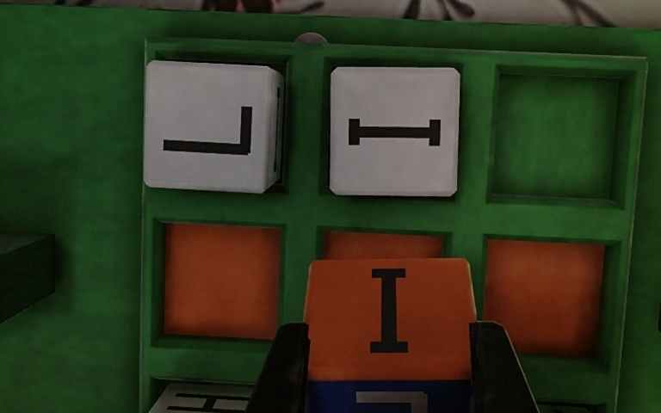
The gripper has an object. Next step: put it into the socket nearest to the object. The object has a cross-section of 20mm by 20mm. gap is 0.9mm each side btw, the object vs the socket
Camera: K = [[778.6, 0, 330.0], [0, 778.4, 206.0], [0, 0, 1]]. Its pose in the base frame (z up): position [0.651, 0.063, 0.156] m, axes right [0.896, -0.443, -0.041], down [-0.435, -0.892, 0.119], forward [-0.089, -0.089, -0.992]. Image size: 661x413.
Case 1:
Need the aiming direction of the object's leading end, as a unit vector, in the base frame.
[0.23, 0.41, -0.88]
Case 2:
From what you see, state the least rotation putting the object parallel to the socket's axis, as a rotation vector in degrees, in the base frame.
[-25, 14, 0]
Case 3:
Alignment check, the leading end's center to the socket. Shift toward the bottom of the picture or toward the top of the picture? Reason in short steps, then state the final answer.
Leading end at (390, 312), socket at (380, 295)
Gap along the axis ≈ 35.3 mm
Pushed straight in, it lands at (383, 262)
Its miss has a component of 32.7 px toward the top of the picture
Scale that way ≈ 5.49 px/mm
Offset = 32.7 / 5.49 = 6.0 mm
So: down
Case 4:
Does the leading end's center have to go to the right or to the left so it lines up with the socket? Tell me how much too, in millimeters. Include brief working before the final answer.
Leading end at (390, 312), socket at (380, 295)
Gap along the axis ≈ 35.3 mm
Pushed straight in, it lands at (383, 262)
Its miss has a component of 2.0 px to the right
Scale that way ≈ 5.61 px/mm
Offset = 2.0 / 5.61 = 0.4 mm
So: left, 0.4 mm
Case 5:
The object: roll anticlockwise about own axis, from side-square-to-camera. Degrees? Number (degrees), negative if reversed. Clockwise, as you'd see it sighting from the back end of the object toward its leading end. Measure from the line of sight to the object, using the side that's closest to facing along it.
1
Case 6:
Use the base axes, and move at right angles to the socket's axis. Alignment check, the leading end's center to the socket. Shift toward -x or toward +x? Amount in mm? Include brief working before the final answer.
Move to the right ≈ -0.4 mm, along [0.90, -0.44, 0.00]
Move toward the bottom of the picture ≈ 5.9 mm, along [-0.44, -0.90, 0.00]
x: -0.4 × 0.9 + 5.9 × -0.44 = -3.0 mm
So: -x, 3.0 mm
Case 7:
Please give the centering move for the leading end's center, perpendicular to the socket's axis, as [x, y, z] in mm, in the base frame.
[-3.0, -5.2, 0.0]
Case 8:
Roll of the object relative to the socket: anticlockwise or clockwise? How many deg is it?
anticlockwise, 5 degrees
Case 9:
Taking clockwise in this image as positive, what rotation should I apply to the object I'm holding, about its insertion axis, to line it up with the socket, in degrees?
+5°
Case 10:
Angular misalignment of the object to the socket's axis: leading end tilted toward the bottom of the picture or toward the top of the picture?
up
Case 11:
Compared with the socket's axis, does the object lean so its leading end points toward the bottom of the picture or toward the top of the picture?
up
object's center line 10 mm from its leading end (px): (390, 368)
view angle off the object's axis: 43 degrees
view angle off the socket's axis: 13 degrees
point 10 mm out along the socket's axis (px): (382, 309)
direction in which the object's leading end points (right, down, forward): [0.06, -0.57, 0.82]
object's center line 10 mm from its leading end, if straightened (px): (393, 334)
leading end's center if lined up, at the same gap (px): (387, 356)
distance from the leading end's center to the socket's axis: 6.0 mm
